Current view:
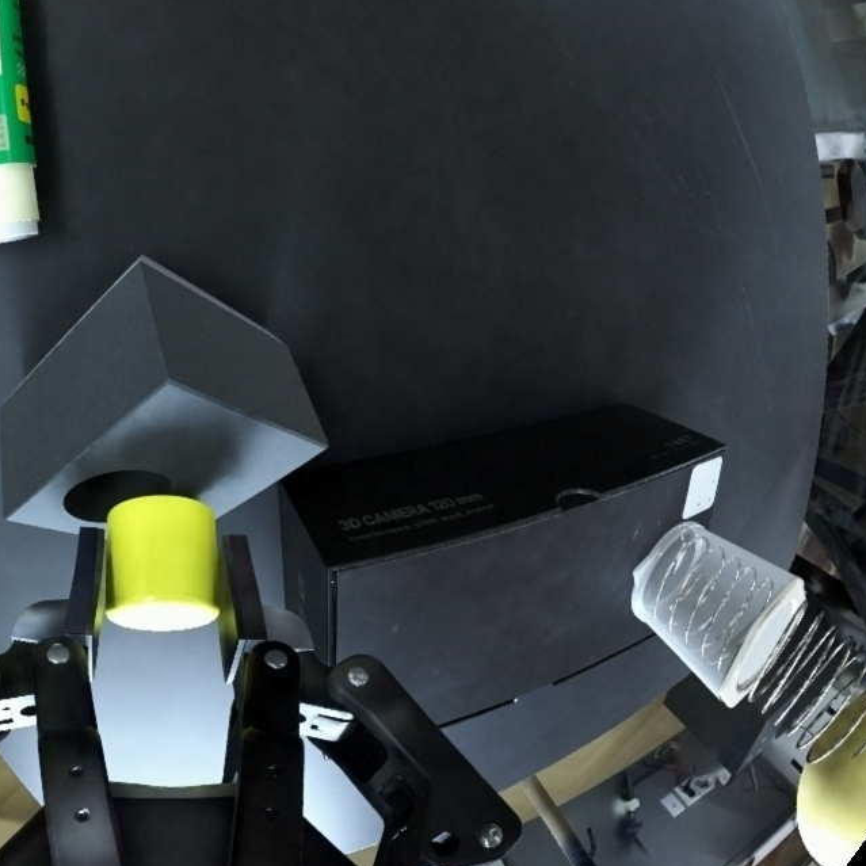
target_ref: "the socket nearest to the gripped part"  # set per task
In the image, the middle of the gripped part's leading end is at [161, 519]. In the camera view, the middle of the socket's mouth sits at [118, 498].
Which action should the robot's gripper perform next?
Tilt the gripped part's back end 10° right, pivoting on its leading end. Move the gripped part 10.7 mm left and 4.2 mm towards the camera. Then slide it straight in.

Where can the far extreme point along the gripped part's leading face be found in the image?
[163, 540]

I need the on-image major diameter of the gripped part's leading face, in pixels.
107

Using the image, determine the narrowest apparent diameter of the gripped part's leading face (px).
45

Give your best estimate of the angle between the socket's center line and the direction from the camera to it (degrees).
63

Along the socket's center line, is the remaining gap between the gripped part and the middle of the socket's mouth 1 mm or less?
no

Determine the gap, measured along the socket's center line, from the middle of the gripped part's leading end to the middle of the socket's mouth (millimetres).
7.0

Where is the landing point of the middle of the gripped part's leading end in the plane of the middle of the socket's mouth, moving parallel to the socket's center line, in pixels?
[156, 498]

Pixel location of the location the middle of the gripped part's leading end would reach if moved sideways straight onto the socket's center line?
[122, 520]
